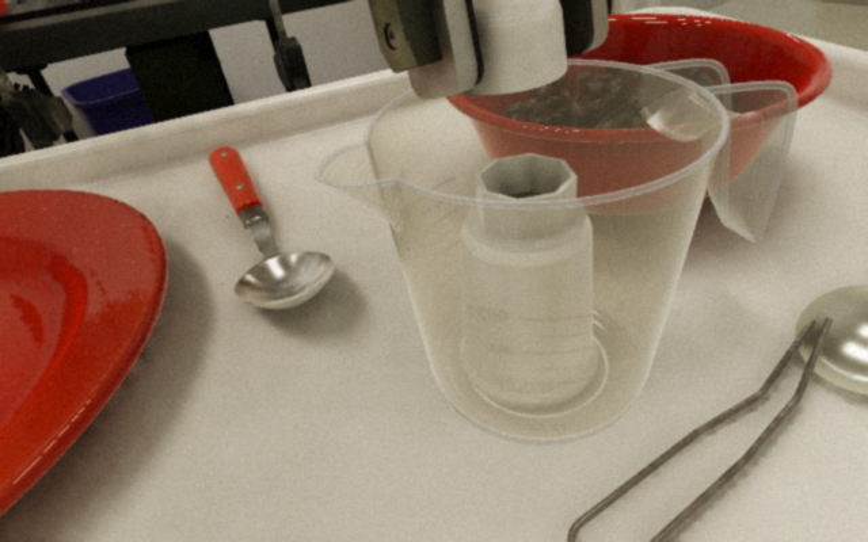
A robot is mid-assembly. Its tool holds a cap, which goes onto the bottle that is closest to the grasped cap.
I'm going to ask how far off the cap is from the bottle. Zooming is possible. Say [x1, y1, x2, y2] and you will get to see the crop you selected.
[290, 0, 650, 360]
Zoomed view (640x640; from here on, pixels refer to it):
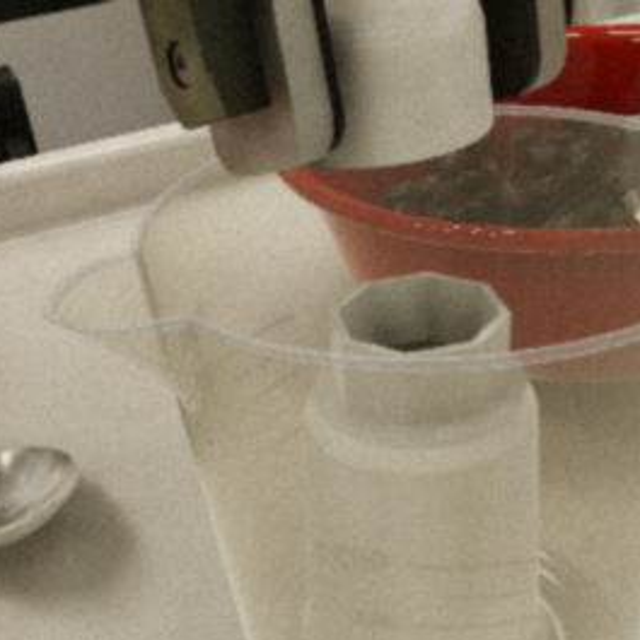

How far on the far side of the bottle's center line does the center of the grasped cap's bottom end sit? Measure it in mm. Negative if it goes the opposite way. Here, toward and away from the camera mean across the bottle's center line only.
4

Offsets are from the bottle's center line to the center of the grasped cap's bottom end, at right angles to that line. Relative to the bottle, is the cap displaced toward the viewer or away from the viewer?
Away from the viewer

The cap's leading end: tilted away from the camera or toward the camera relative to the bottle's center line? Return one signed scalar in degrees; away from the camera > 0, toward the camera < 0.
0

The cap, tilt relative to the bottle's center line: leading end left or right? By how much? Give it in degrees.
0°

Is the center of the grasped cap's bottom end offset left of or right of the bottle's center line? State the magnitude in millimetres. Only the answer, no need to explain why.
6 mm left

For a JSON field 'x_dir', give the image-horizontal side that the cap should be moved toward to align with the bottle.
right
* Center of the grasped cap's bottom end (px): (369, 125)
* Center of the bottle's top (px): (417, 312)
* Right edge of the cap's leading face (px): (493, 116)
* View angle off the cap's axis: 73°
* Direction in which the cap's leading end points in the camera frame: [0.11, 0.80, 0.60]
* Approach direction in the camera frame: [0.11, 0.79, 0.60]
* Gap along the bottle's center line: 26 mm
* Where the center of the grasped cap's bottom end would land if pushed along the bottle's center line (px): (377, 302)
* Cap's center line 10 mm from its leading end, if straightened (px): (366, 46)
